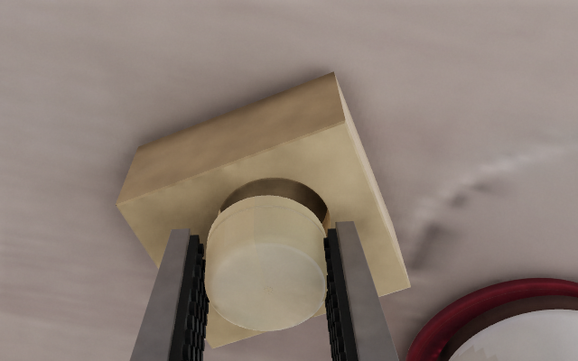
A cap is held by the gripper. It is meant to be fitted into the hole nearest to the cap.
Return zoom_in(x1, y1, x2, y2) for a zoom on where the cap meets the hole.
zoom_in(190, 130, 410, 350)
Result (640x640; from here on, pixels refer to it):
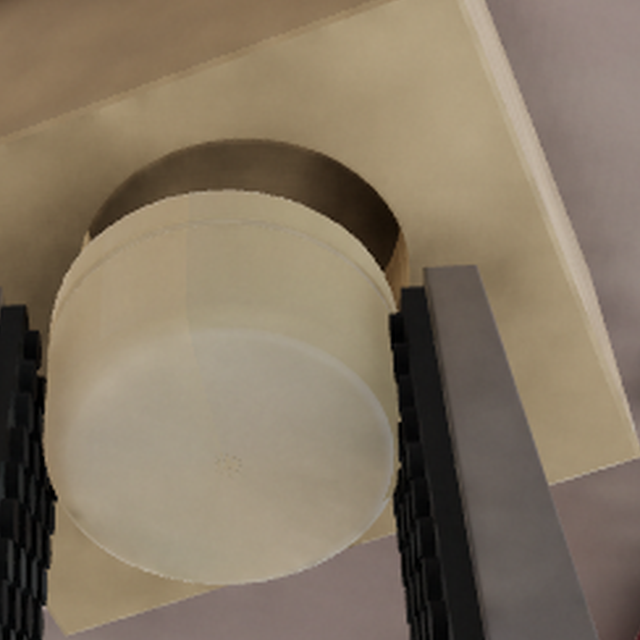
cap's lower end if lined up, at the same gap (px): [245, 353]
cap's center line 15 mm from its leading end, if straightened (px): [224, 445]
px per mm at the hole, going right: 10.7
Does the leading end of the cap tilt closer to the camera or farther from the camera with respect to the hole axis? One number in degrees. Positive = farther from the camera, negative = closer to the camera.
0
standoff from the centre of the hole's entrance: 0.0110 m
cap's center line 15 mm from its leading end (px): [225, 445]
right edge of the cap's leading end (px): [397, 330]
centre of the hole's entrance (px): [244, 279]
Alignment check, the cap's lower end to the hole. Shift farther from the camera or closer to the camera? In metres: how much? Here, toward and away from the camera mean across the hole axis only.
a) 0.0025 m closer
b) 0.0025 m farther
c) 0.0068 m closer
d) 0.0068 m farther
b
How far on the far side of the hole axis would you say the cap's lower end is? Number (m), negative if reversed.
-0.0025
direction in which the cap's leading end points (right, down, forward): [-0.03, -0.52, 0.85]
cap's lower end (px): [225, 330]
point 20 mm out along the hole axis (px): [245, 419]
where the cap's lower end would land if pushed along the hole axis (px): [226, 258]
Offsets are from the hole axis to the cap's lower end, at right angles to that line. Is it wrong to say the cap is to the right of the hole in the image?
Yes
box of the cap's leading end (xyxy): [53, 186, 397, 461]
